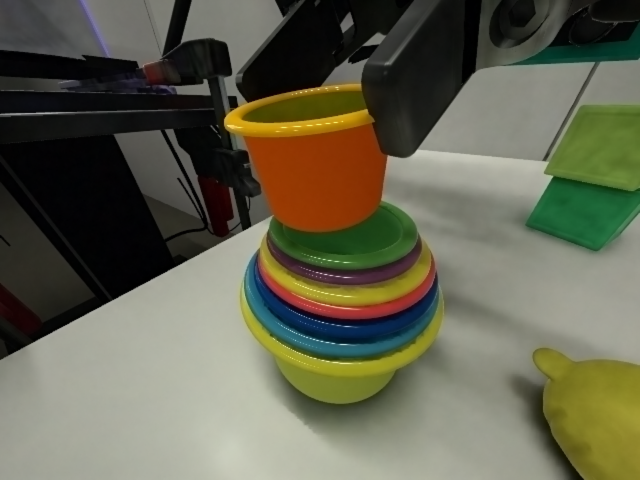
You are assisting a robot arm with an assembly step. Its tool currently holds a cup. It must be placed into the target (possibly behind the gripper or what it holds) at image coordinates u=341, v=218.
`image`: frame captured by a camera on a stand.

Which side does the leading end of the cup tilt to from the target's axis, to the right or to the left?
Right
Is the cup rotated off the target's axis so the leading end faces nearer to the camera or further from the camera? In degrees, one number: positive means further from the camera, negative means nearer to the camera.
10
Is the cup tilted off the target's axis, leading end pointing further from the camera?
Yes
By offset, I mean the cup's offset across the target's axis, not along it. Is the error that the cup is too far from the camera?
Yes
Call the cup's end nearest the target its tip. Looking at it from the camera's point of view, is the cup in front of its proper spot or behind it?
behind
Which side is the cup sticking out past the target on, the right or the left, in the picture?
left
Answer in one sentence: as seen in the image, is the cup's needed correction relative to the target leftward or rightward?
Its needed correction is rightward.
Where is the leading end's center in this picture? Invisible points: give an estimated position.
[325, 201]
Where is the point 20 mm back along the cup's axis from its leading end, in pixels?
[319, 149]
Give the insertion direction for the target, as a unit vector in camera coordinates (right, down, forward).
[0.00, 0.84, 0.54]
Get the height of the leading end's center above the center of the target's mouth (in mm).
4.5 mm
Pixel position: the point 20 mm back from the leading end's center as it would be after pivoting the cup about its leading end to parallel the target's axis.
[326, 146]
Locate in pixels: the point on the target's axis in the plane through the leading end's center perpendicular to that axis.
[342, 207]
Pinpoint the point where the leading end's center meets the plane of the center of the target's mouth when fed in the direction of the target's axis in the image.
[325, 212]
